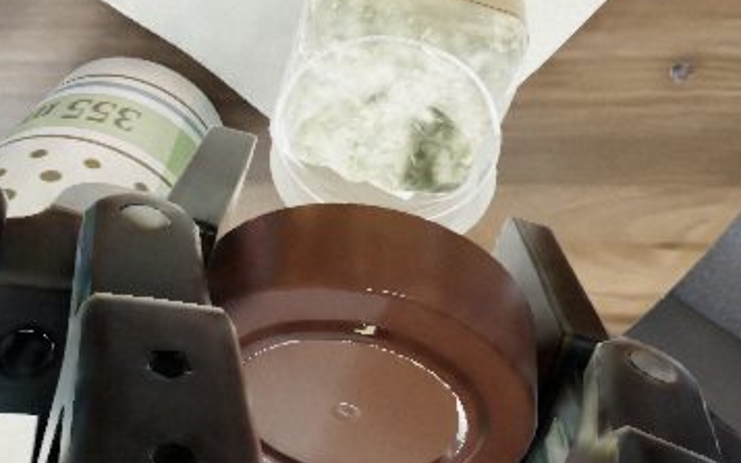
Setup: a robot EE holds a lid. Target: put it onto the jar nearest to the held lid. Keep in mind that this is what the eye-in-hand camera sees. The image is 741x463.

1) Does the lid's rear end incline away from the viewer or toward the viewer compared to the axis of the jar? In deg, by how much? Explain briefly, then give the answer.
Leading end at x=359, y=328
10 mm back along its center line: x=348, y=394
If it were straight, that would be at x=350, y=392
The difference has a component of 2.2 px away from the viewer
At about 5.21 px/mm, that's 2.2 / 5.21 = 0.4 mm
Its rear end leans asin(0.4 / 10) = 2° that way, so its leading end points toward the viewer
So: Away, 2 degrees
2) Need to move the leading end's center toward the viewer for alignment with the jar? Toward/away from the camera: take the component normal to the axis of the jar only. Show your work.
Leading end at x=359, y=328, jar at x=381, y=172
Gap along the axis ≈ 36.1 mm
Pushed straight on, it lands at x=382, y=159
Its miss has a component of 12.5 px toward the viewer
Scale that way ≈ 4.74 px/mm
Offset = 12.5 / 4.74 = 2.6 mm
So: No
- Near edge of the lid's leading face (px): x=376, y=203
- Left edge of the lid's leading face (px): x=191, y=300
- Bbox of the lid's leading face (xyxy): [192, 202, 534, 429]
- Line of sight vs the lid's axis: 52 degrees
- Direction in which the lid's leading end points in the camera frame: [0.14, -0.60, 0.79]
